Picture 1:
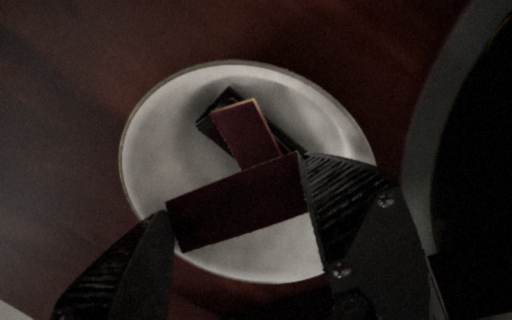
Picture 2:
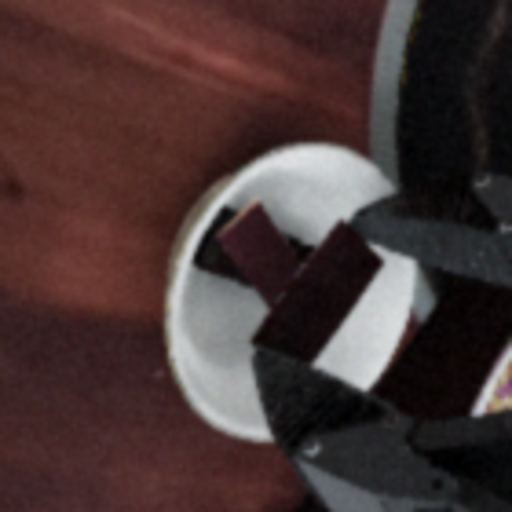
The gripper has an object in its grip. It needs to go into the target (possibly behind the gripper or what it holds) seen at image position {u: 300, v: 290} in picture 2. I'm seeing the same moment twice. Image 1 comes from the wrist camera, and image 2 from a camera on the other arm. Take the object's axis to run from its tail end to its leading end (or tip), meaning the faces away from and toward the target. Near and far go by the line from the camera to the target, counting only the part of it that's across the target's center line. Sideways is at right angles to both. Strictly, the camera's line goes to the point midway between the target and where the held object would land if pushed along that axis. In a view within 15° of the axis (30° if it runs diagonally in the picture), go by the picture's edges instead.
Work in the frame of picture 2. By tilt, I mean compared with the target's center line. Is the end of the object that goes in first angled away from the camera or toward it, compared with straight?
away
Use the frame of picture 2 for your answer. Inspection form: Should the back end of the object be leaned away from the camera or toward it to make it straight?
The back end should be leaned 22° away from the camera.
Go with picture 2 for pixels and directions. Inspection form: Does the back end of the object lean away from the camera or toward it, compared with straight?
The back end leans 22° toward the camera.
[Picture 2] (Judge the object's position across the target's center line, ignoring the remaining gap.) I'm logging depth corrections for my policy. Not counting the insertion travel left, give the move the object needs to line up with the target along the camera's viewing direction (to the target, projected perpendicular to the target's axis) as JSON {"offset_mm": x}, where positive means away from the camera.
{"offset_mm": -0.8}
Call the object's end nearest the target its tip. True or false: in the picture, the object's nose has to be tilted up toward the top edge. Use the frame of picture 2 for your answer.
True
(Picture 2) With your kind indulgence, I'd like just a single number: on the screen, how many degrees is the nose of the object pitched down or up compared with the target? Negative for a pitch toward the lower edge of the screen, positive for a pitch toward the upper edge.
-18°
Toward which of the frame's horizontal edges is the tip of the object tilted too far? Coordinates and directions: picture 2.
Toward the bottom edge
